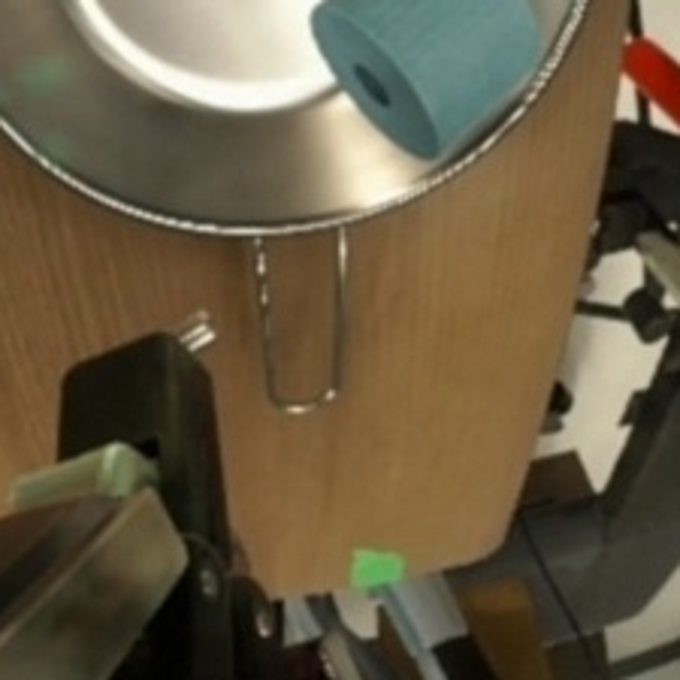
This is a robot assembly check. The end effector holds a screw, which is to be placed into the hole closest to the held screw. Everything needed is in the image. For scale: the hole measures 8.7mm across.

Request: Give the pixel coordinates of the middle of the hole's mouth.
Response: (372, 86)
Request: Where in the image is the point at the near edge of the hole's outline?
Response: (377, 79)
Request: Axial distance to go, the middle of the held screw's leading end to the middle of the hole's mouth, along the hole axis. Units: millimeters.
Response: 44.2 mm
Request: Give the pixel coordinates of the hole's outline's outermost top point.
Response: (354, 65)
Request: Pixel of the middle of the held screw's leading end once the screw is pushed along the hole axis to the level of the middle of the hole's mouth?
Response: (416, 153)
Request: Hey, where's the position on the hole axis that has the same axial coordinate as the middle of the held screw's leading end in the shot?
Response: (157, 259)
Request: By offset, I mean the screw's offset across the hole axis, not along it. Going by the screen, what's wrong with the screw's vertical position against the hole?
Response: It's low
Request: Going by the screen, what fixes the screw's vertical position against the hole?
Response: Bring it higher
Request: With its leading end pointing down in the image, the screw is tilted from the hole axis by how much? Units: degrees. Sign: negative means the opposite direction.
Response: 5.5
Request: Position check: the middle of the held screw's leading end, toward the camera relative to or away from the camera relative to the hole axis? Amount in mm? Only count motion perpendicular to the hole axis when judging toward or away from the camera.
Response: 5.4 mm away
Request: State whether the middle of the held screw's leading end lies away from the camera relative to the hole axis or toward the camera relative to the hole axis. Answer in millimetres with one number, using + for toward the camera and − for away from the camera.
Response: -5.4
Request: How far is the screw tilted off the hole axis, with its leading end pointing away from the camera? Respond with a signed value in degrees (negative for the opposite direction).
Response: -7.8
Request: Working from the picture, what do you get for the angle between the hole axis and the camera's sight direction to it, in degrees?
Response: 72.8
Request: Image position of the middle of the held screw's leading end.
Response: (210, 323)
